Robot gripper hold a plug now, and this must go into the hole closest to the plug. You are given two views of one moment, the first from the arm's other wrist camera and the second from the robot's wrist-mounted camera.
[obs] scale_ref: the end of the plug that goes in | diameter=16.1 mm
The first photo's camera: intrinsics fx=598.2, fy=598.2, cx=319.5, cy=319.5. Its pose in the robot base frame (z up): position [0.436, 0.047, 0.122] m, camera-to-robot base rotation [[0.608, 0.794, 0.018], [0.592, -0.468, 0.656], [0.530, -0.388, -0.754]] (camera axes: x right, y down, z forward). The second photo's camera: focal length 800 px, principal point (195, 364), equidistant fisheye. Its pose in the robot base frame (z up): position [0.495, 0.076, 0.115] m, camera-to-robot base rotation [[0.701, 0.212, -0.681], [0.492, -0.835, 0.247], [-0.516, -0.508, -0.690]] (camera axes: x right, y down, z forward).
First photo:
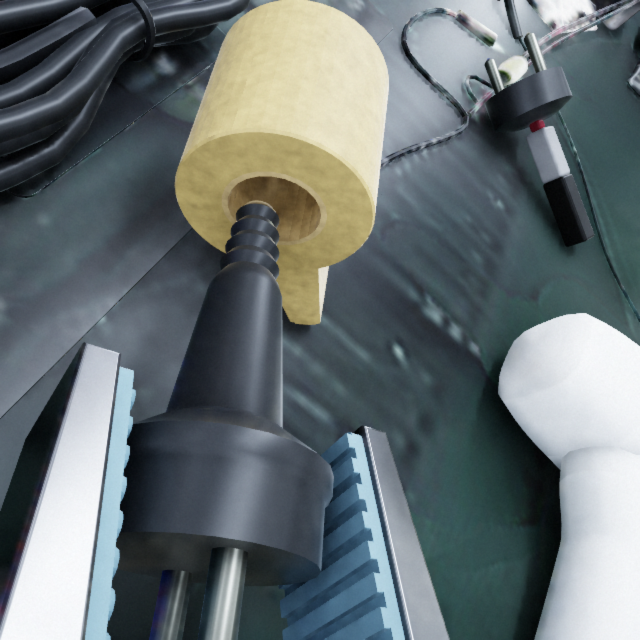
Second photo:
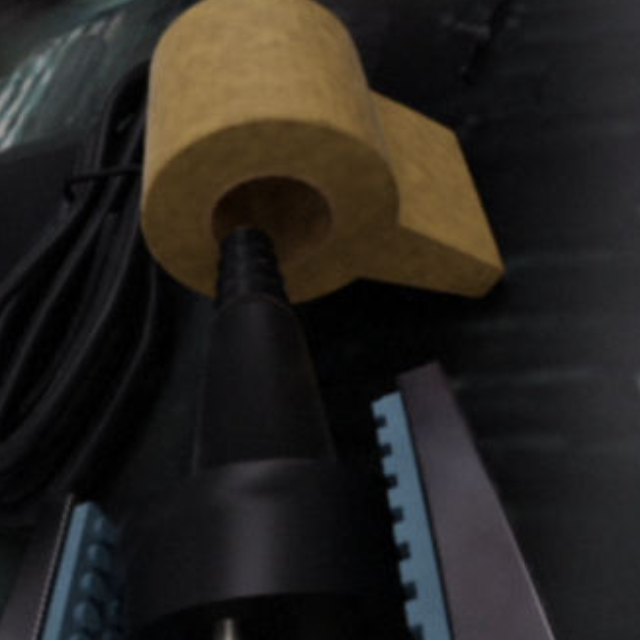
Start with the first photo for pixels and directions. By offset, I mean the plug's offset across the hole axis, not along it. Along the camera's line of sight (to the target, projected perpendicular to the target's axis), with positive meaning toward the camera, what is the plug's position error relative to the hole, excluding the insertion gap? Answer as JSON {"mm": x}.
{"mm": 3}

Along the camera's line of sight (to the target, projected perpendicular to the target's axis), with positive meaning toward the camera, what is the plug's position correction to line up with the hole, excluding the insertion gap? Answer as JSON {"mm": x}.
{"mm": -3}

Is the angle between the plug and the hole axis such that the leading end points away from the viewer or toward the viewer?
Away

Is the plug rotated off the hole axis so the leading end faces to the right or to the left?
Left

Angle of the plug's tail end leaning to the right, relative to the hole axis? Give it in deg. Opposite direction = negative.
3
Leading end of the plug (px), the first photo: (259, 207)
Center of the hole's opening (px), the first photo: (274, 211)
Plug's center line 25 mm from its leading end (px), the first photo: (241, 314)
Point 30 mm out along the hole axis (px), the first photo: (245, 339)
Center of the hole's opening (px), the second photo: (271, 222)
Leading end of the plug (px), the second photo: (245, 236)
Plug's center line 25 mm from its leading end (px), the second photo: (256, 360)
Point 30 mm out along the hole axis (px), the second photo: (287, 381)
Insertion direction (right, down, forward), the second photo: [-0.01, -0.80, 0.60]
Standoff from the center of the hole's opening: 3 mm
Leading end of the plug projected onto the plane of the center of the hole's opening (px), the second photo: (244, 224)
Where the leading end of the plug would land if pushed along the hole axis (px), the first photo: (261, 197)
